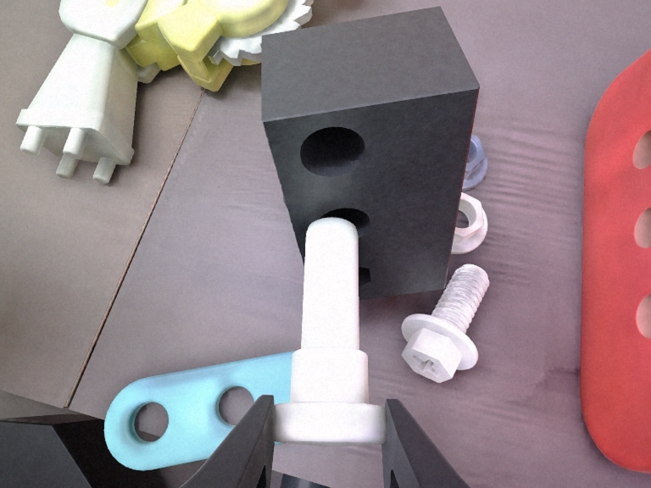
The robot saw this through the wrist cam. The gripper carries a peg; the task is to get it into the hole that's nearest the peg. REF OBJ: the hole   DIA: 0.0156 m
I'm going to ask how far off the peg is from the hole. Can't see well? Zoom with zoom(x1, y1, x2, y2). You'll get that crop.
zoom(230, 160, 480, 410)
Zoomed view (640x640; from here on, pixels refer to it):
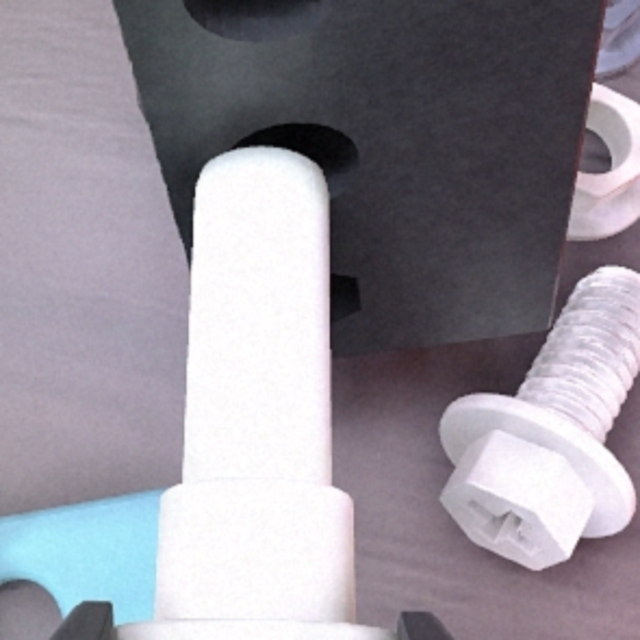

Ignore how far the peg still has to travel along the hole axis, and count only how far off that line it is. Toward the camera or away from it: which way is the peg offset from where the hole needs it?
Toward

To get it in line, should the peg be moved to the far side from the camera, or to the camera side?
To the far side from the camera, 3 mm.

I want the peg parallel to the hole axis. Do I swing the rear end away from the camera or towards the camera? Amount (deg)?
Towards, 12 degrees

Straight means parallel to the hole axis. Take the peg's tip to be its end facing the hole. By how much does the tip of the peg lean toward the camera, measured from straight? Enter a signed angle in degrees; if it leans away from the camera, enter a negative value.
12°

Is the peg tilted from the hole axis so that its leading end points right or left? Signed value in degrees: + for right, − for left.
+7

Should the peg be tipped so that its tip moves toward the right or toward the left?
Its tip should move toward the left.

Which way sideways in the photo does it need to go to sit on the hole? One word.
right

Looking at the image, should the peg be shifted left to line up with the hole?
No
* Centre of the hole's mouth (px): (290, 168)
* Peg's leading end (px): (262, 169)
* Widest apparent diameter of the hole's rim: 139 px
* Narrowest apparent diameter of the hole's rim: 87 px
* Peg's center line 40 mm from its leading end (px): (255, 543)
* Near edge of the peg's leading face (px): (255, 139)
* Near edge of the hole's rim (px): (285, 122)
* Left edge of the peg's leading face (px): (200, 170)
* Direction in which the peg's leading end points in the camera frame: [0.02, -0.91, 0.42]
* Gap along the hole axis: 2 mm
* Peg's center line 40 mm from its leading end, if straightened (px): (304, 516)
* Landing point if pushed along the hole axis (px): (260, 157)
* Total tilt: 14 degrees
